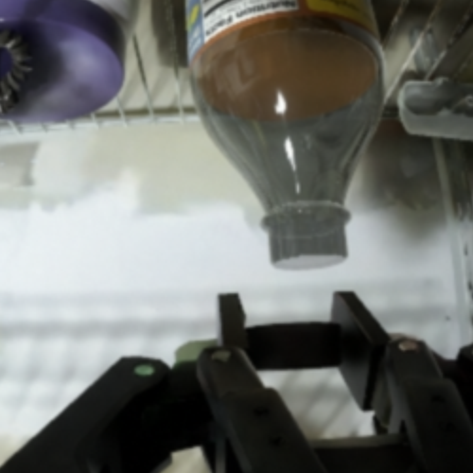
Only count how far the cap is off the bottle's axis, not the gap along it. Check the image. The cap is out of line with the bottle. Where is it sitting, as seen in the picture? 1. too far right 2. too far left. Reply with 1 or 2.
2
